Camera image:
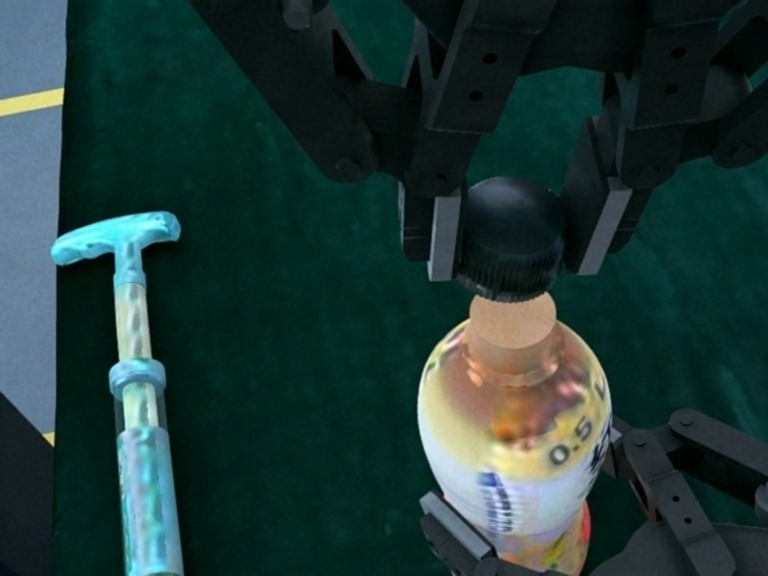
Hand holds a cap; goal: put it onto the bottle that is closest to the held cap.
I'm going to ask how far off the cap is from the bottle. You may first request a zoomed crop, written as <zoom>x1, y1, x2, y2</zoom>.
<zoom>400, 190, 630, 420</zoom>
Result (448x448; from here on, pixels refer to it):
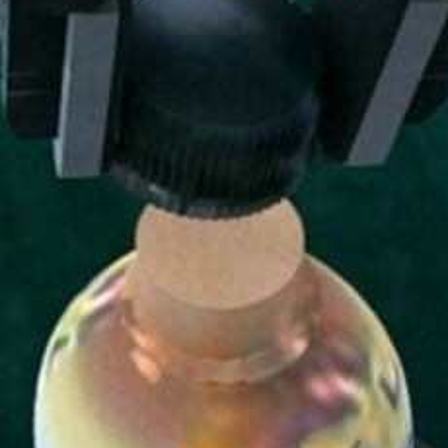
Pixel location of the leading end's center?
[204, 132]
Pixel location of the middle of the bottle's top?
[219, 238]
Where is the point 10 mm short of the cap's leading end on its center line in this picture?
[213, 83]
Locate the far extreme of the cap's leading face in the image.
[202, 51]
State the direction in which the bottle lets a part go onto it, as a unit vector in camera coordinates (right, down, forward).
[0.12, 0.58, 0.80]
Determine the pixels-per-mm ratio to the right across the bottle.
6.8
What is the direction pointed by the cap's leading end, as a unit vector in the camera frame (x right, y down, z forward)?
[-0.01, 0.61, 0.79]
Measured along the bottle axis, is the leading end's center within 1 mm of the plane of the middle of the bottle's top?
no
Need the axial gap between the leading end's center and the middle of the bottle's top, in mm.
27.4
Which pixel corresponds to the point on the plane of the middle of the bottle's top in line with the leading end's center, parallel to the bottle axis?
[206, 245]
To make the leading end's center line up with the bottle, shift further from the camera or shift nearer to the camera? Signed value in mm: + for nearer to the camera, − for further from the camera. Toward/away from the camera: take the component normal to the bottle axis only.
-1.4
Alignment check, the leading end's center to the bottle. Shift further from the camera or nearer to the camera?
further
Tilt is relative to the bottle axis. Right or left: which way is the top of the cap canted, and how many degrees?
Right, 7 degrees
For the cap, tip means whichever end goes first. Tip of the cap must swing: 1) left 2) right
2
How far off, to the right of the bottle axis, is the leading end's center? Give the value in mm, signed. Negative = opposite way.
-1.9
